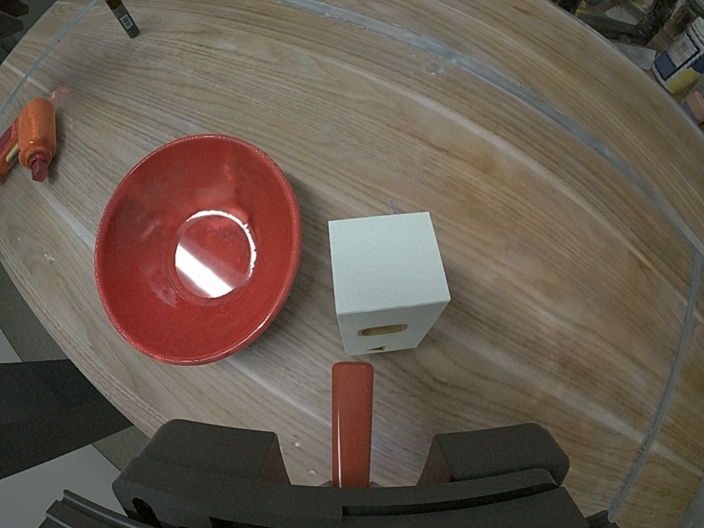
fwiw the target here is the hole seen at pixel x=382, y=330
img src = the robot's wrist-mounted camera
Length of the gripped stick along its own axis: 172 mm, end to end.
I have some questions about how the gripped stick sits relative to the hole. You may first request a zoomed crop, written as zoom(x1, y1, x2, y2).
zoom(270, 260, 530, 520)
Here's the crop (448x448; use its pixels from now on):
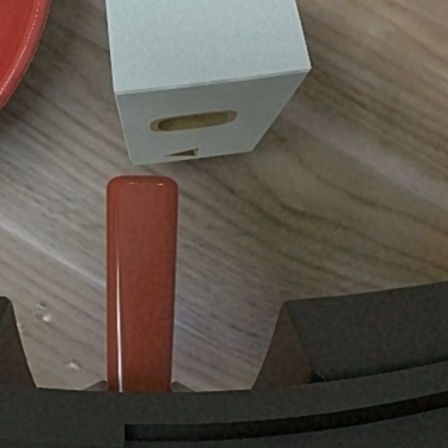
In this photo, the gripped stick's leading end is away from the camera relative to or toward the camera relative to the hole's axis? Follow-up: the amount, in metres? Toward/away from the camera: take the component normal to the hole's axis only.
0.0026 m toward
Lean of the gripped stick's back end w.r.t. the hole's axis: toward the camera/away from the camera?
toward
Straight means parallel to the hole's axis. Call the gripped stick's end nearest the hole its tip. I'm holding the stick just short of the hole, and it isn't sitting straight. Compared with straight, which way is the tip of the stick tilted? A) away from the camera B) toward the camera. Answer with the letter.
A
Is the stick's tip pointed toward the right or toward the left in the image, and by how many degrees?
Toward the right, 6.7°
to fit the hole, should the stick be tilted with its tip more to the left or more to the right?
left
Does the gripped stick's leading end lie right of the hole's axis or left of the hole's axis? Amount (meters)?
0.0164 m left
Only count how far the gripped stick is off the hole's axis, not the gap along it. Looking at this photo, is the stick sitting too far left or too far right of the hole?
It's sitting too far left.
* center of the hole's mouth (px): (193, 121)
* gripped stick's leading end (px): (143, 176)
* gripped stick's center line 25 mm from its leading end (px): (141, 264)
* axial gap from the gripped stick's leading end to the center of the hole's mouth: 0.0148 m
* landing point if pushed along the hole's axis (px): (137, 126)
